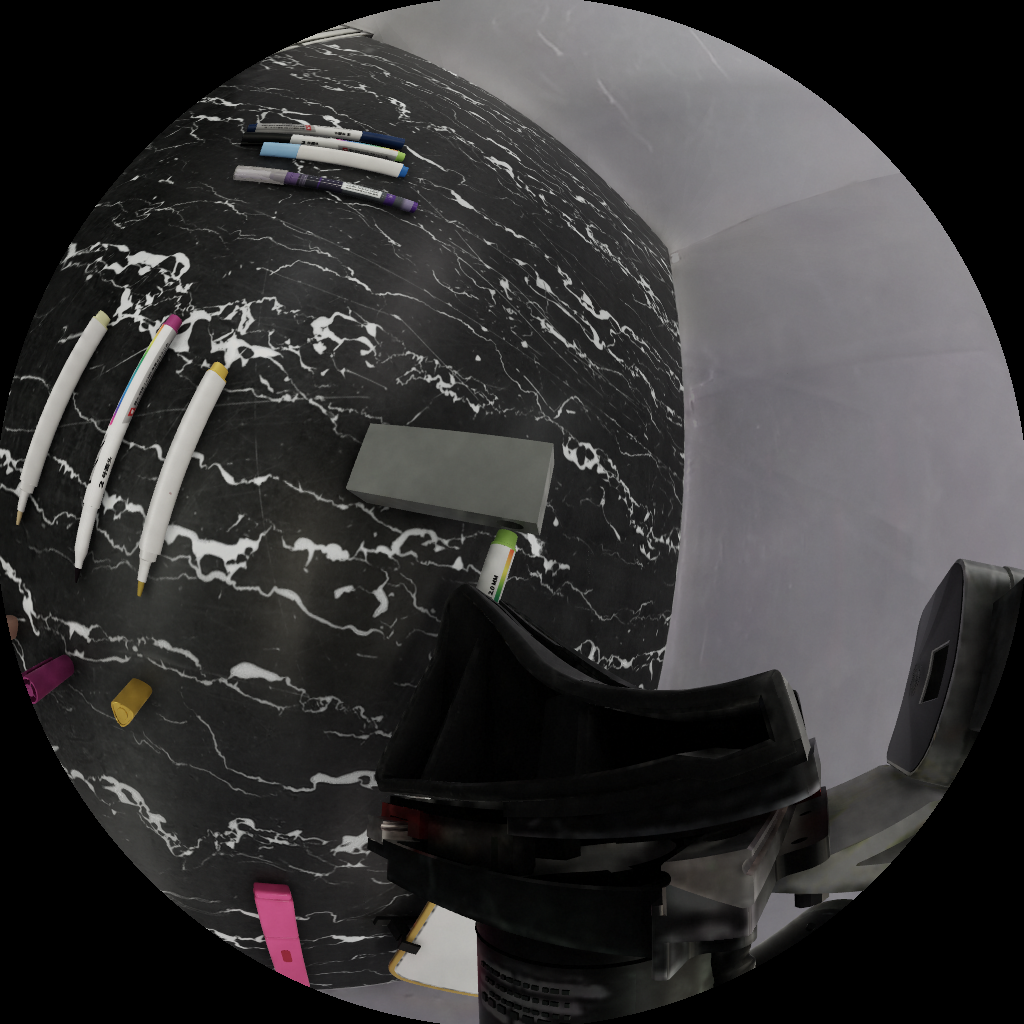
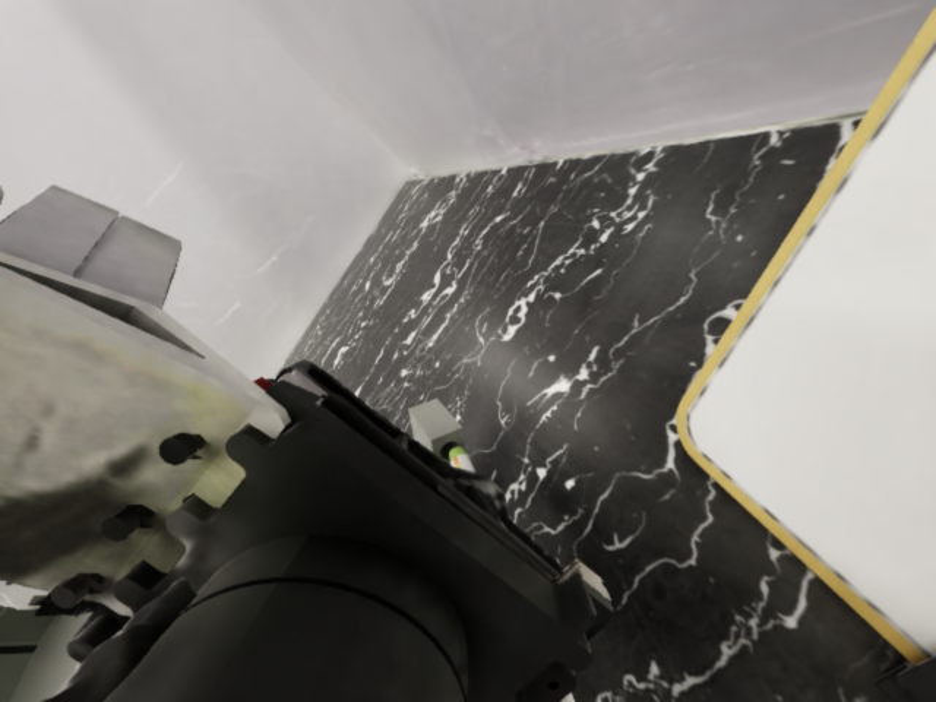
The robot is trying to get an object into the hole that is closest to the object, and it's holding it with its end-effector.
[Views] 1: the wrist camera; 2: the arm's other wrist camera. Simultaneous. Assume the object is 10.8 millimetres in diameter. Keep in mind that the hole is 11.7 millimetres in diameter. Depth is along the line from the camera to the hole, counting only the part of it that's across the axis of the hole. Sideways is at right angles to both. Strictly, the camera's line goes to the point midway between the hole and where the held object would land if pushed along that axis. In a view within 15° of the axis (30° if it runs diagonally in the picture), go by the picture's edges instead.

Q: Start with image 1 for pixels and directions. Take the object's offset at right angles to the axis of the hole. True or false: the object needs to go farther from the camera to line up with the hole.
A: False
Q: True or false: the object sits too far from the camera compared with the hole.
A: True
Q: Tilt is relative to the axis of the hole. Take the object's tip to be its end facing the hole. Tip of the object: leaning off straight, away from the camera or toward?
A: Away
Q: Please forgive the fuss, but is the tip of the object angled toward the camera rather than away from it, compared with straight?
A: No
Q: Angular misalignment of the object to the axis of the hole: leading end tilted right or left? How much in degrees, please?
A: Right, 5°
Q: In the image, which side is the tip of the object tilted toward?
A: Right
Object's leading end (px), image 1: [507, 533]
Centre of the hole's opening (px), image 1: [509, 524]
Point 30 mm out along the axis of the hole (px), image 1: [493, 595]
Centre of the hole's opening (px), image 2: [449, 450]
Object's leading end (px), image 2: [456, 452]
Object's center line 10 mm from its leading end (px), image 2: [461, 465]
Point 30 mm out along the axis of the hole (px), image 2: [475, 484]
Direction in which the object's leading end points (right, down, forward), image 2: [-0.31, -0.44, 0.84]
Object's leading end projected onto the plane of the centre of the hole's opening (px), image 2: [453, 449]
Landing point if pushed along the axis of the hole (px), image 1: [509, 526]
